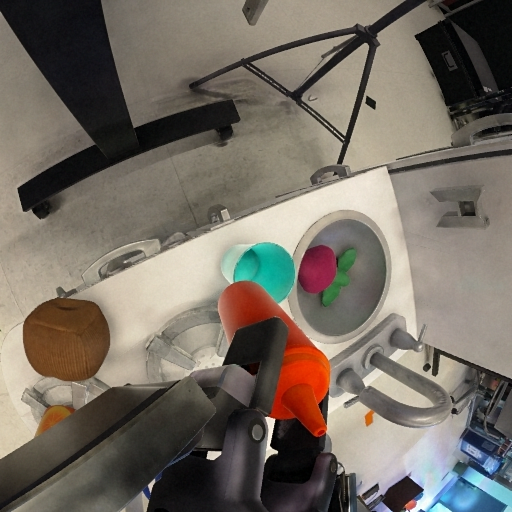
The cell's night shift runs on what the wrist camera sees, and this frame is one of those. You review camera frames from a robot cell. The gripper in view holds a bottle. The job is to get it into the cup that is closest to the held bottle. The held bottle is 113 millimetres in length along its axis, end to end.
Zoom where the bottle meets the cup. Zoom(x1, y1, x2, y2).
zoom(110, 170, 380, 440)
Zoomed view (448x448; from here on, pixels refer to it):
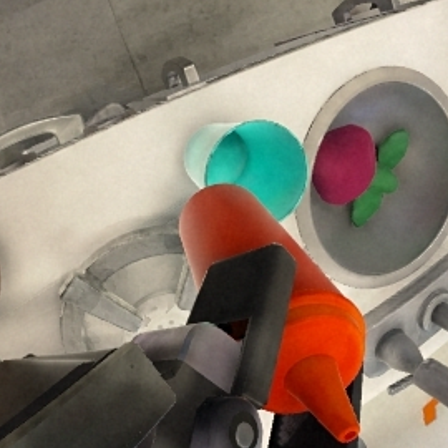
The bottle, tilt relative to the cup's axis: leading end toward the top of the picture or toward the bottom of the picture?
Up
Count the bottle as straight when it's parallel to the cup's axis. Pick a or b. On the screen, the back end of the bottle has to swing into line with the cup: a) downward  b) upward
b
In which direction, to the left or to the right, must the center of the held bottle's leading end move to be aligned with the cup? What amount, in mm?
Right, 19 mm
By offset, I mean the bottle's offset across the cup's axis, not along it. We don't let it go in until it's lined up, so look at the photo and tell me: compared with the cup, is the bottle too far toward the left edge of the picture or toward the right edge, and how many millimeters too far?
Toward the left edge, 19 mm
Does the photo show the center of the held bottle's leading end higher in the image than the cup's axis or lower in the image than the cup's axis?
Lower
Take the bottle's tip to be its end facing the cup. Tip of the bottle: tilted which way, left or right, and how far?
5° to the right
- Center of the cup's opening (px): [259, 176]
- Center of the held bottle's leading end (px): [221, 223]
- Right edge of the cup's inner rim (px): [306, 172]
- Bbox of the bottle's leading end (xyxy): [178, 182, 263, 262]
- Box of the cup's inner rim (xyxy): [207, 122, 306, 227]
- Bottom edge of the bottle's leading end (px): [221, 262]
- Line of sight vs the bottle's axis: 24°
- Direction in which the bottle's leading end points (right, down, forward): [-0.25, -0.17, 0.95]
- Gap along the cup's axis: 7 mm
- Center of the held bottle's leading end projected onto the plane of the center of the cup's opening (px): [217, 219]
